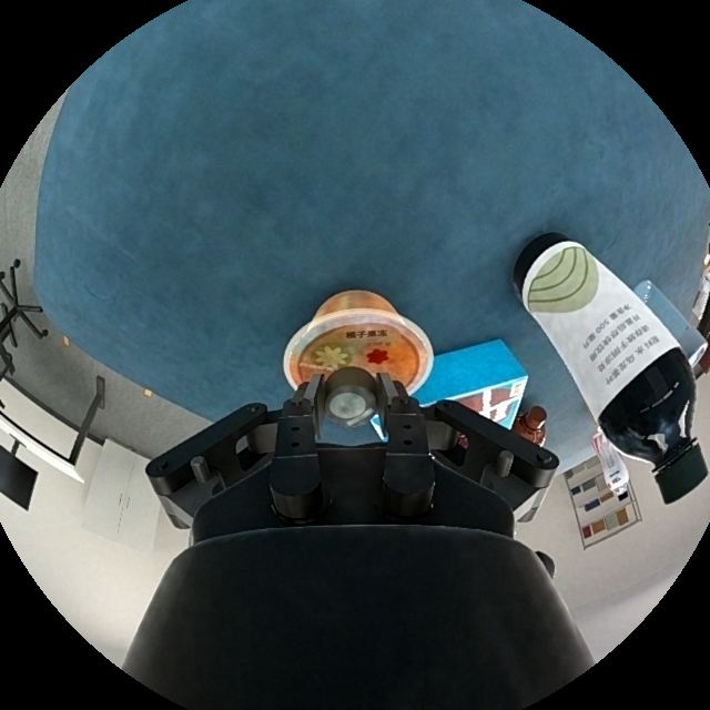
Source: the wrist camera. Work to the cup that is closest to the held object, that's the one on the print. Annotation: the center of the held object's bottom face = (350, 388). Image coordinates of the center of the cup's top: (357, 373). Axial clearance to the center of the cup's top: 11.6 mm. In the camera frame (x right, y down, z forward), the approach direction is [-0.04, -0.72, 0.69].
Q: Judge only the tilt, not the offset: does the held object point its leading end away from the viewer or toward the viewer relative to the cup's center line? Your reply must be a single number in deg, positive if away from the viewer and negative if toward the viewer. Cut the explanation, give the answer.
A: 18

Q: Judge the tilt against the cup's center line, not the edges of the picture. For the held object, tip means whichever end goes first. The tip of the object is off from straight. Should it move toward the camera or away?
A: toward

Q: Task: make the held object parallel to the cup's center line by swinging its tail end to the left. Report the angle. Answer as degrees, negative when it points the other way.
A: 0

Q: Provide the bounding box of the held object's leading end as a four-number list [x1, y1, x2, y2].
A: [324, 366, 376, 408]

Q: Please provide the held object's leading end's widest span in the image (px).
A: 53 px

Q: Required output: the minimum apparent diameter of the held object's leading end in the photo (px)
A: 43 px

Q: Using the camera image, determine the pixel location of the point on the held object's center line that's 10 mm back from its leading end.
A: (351, 399)

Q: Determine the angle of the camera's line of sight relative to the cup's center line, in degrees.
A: 50°

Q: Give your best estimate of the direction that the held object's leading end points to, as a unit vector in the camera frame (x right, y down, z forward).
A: [-0.03, -0.48, 0.88]

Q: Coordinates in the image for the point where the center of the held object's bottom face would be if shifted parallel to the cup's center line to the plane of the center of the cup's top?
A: (350, 373)
